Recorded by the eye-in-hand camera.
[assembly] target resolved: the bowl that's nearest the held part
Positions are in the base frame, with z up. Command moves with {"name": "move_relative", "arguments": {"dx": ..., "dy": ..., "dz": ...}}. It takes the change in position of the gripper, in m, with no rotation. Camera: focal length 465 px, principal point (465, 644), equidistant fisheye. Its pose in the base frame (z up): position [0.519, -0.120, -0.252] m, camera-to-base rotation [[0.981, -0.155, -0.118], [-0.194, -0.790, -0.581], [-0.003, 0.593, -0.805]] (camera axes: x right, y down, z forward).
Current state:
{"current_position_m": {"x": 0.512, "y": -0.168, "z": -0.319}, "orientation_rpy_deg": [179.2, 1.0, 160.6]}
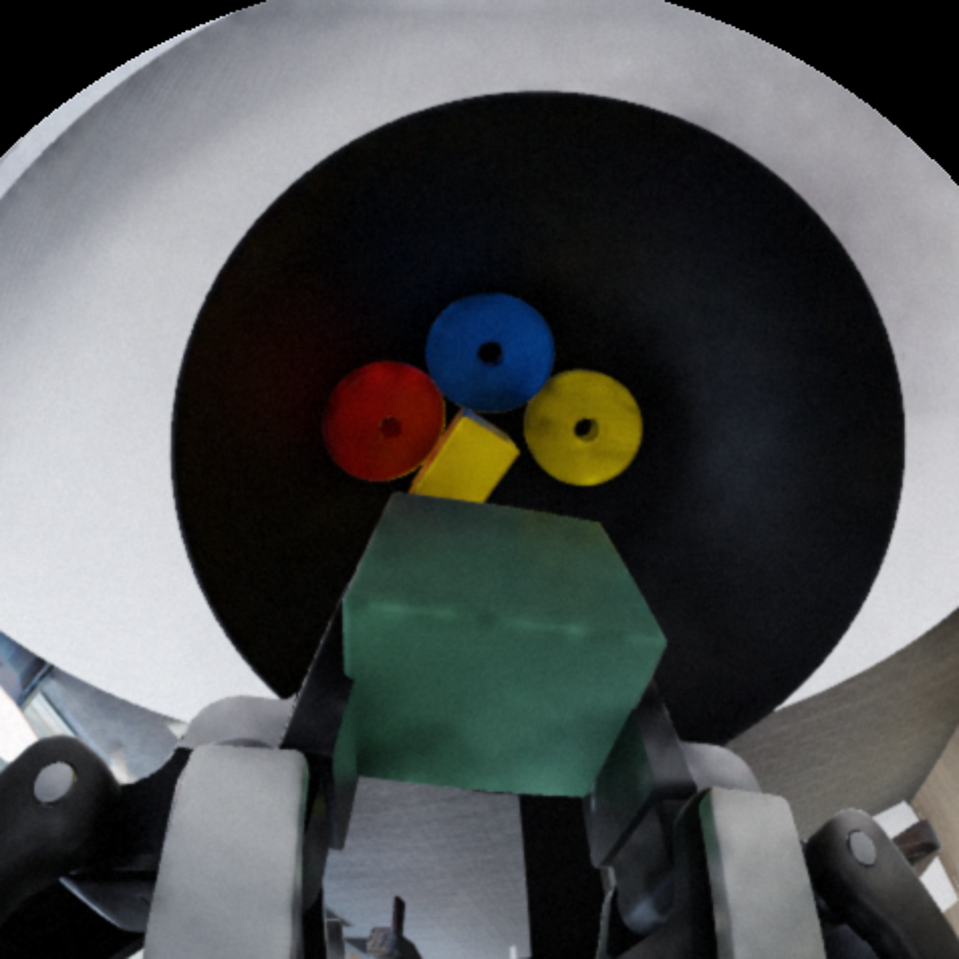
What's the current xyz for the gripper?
{"x": 0.512, "y": -0.168, "z": -0.319}
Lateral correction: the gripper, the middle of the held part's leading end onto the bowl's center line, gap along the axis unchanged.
{"name": "move_relative", "arguments": {"dx": 0.022, "dy": 0.005, "dz": 0.000}}
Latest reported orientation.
[179.2, 1.0, 160.6]
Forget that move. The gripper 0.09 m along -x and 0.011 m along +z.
{"name": "move_relative", "arguments": {"dx": -0.090, "dy": 0.000, "dz": 0.011}}
